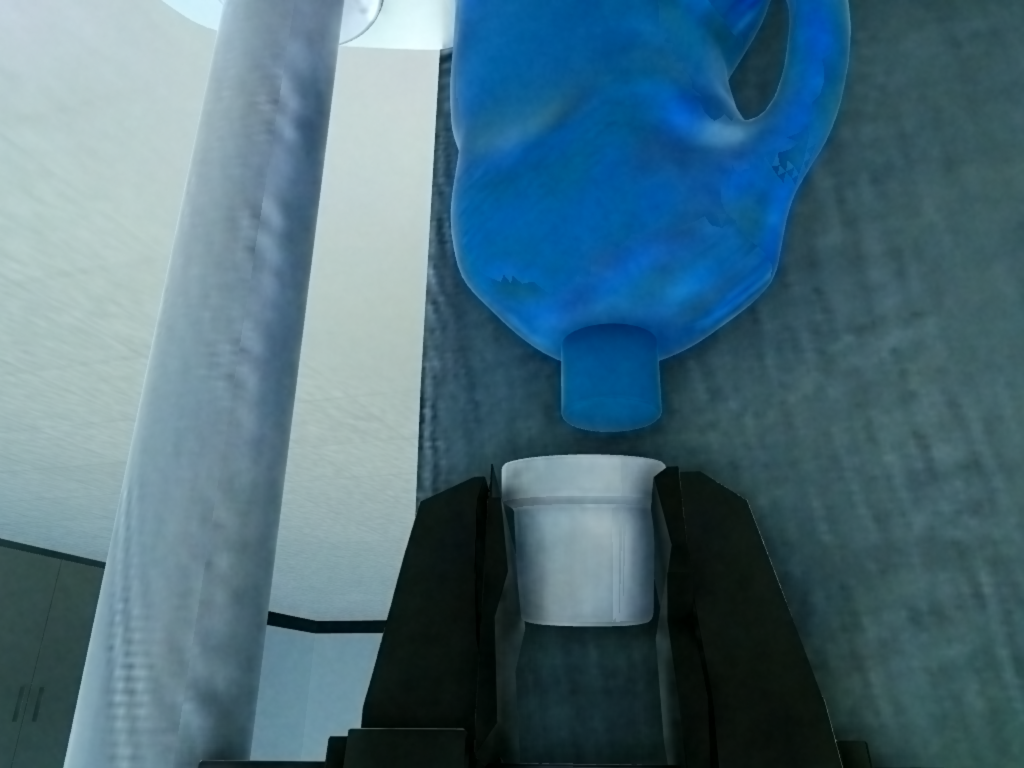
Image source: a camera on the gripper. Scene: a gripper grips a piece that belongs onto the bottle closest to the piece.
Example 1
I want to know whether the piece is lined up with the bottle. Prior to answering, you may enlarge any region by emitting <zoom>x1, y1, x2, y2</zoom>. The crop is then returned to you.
<zoom>430, 380, 750, 700</zoom>
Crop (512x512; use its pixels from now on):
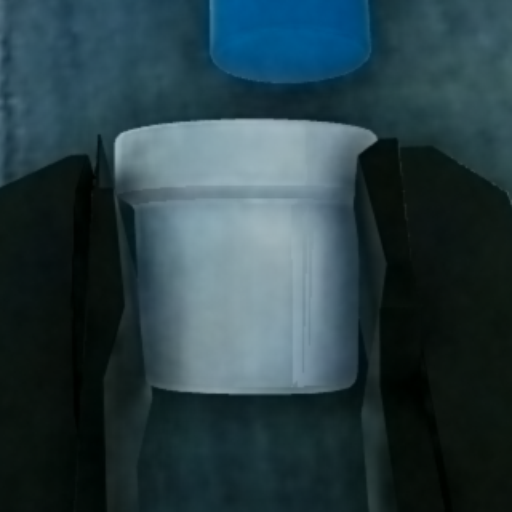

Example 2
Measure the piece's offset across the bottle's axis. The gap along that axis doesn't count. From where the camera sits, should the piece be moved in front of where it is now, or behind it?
in front

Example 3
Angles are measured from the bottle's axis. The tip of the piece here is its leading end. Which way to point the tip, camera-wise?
Away from the camera.

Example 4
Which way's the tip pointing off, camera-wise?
Toward the camera.
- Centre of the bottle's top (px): (290, 58)
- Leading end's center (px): (244, 136)
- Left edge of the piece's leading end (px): (115, 137)
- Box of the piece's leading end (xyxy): [115, 118, 377, 150]
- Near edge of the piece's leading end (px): (241, 118)
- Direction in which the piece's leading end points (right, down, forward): [0.00, -0.97, 0.23]
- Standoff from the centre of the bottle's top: 6.8 mm
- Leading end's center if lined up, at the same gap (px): (292, 125)
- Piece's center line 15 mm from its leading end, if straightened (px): (247, 290)
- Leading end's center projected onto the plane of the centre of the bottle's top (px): (243, 71)
